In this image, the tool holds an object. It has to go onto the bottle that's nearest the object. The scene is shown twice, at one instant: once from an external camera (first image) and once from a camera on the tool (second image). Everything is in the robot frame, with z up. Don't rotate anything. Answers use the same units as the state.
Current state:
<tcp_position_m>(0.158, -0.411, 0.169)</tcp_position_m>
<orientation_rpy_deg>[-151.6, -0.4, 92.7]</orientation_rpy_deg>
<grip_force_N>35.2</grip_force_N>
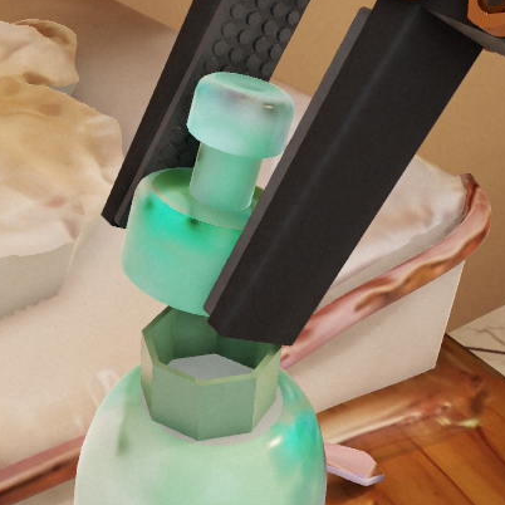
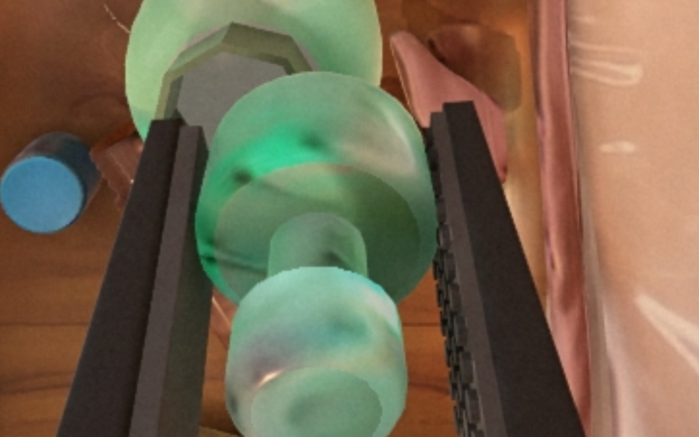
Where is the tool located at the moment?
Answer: (0.158, -0.411, 0.169)
